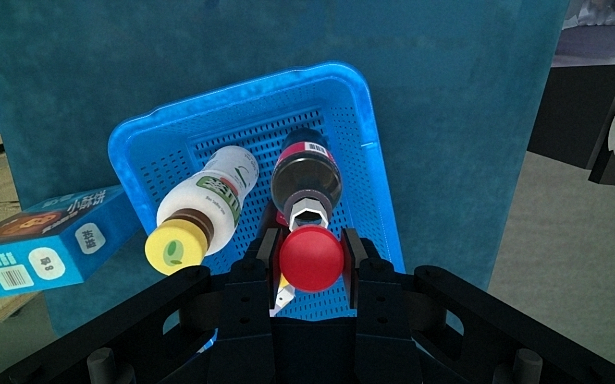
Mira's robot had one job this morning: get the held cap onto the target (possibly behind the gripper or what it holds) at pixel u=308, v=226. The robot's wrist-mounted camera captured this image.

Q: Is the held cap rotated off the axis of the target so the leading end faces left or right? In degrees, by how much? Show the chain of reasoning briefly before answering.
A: Leading end at [311, 253]
20 mm back along its center line: [311, 260]
If it were straight, that would be at [312, 275]
The difference has a component of 0.0 px left
At about 2.18 px/mm, that's 0.0 / 2.18 = 0.0 mm
Its rear end leans asin(0.0 / 20) = 0° that way
Answer: 0 deg

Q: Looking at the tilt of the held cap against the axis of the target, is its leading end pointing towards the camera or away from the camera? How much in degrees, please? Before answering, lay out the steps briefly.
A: If it were straight, the held cap would be seen about 31° from end-on
It's seen about 9° from end-on
Its rear end leans 31 - 9 = 22° towards the camera, so its leading end points away from the camera
Answer: away, 22 deg

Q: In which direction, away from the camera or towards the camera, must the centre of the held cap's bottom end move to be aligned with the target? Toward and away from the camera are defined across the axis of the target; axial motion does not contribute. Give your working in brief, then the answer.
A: Leading end at [311, 253], target at [308, 226]
Gap along the axis ≈ 38.0 mm
Pushed straight on, it lands at [309, 222]
Its miss has a component of 3.9 px towards the camera
Scale that way ≈ 1.43 px/mm
Offset = 3.9 / 1.43 = 2.7 mm
Answer: away

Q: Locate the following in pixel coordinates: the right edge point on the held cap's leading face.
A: [340, 251]

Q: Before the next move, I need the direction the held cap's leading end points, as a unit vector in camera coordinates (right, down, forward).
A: [0.00, 0.04, 1.00]

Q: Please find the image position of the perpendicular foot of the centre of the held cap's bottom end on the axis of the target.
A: [310, 257]
